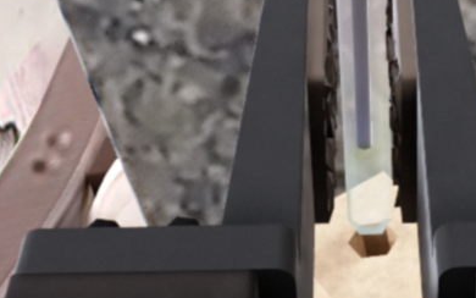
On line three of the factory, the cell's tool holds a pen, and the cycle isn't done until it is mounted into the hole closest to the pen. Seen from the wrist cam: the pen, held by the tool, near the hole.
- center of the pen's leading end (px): [369, 219]
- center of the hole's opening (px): [373, 239]
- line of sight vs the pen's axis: 39.7 deg
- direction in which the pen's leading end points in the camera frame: [0.05, 0.74, 0.67]
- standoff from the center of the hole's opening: 3.7 mm
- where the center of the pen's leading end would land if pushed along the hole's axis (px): [372, 233]

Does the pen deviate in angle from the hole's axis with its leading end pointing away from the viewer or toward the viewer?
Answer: away

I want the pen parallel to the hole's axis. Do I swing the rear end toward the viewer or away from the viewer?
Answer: away

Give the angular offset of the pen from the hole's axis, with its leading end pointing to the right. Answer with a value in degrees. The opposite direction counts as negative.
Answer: -6.6

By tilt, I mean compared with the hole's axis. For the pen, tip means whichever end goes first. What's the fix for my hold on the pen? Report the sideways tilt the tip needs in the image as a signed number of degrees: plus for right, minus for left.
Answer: 6.6°

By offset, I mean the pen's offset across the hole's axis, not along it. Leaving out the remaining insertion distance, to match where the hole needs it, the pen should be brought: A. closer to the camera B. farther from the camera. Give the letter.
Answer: A
